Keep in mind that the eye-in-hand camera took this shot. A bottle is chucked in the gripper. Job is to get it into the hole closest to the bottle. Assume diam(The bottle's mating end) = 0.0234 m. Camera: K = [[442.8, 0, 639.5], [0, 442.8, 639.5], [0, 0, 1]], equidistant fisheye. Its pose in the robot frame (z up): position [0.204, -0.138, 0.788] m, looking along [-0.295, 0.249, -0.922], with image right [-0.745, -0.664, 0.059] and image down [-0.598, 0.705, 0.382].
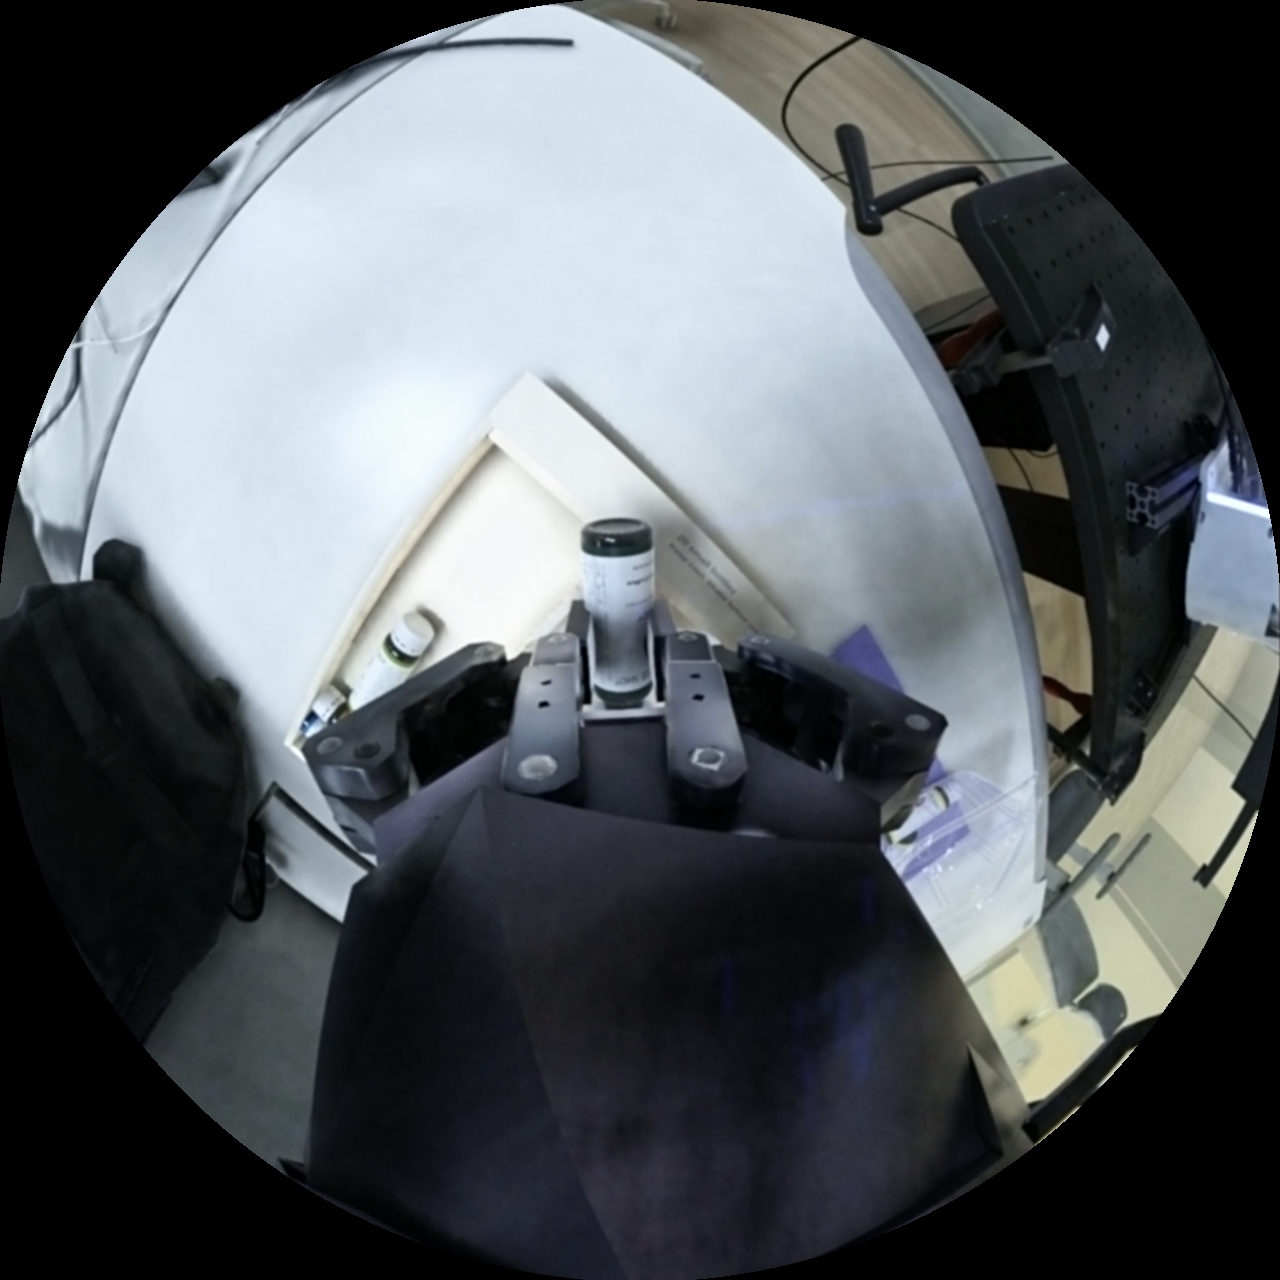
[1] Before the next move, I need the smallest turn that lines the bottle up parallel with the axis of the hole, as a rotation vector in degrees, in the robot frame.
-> [5, 5, 0]
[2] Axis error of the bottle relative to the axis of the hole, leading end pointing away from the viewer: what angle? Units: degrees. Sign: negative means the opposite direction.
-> 7.0
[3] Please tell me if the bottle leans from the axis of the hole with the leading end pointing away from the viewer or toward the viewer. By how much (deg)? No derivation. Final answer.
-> 7.0° away
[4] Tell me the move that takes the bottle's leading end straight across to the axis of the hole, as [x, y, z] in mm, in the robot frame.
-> [0.2, 0.2, 1.5]
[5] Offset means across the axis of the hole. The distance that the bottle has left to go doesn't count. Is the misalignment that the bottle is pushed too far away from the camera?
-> Yes
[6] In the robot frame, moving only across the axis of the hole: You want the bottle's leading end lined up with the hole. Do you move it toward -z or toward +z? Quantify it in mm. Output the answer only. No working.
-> 2 mm +z
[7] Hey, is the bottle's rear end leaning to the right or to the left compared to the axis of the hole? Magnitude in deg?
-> 0.4° left
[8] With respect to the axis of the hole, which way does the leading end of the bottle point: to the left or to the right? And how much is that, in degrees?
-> 0.4° right
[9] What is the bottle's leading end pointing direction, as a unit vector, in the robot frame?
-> [-0.68, 0.73, -0.12]
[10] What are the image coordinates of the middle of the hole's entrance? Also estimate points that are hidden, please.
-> (623, 710)
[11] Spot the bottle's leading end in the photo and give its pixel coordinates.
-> (623, 702)
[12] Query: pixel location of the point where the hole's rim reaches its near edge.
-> (623, 727)
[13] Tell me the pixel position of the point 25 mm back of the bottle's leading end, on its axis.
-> (621, 647)
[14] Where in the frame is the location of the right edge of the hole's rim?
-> (654, 709)
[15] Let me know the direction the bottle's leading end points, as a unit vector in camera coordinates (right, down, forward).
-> [0.02, 0.87, 0.49]
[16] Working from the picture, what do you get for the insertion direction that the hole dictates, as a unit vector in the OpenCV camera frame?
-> [0.01, 0.92, 0.38]
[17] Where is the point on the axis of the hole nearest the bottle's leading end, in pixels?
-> (623, 704)
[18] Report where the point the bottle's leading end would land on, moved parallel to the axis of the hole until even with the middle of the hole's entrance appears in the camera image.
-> (623, 708)
